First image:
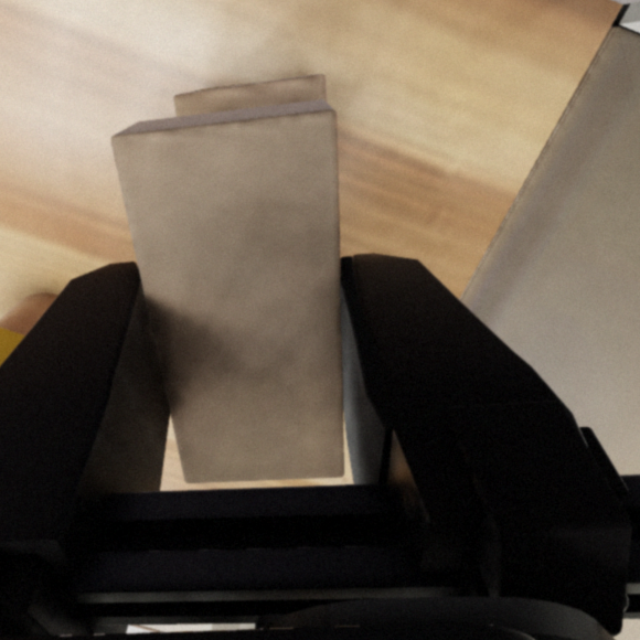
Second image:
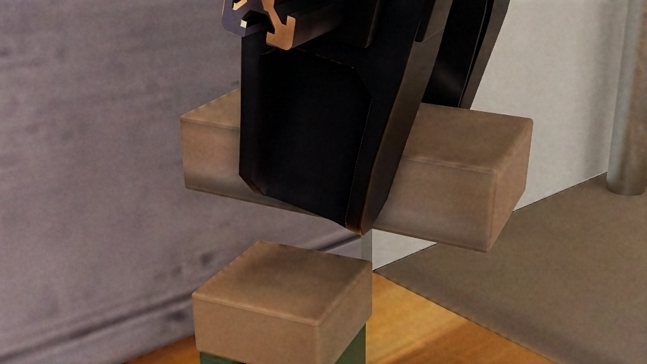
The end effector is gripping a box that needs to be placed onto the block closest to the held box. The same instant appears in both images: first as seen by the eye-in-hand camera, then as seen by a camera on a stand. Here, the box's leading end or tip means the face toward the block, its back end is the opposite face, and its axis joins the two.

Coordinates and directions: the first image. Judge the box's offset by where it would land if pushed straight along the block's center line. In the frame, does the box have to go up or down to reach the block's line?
It has to go up in the frame.
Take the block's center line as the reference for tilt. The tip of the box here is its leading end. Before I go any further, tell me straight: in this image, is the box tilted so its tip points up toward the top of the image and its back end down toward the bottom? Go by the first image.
Yes
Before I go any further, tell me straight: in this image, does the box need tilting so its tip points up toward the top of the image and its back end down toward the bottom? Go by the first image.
No
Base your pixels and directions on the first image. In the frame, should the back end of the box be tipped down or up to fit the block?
up
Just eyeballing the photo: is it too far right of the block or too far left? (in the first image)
It's too far left.
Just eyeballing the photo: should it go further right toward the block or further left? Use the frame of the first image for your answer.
It should go further right.
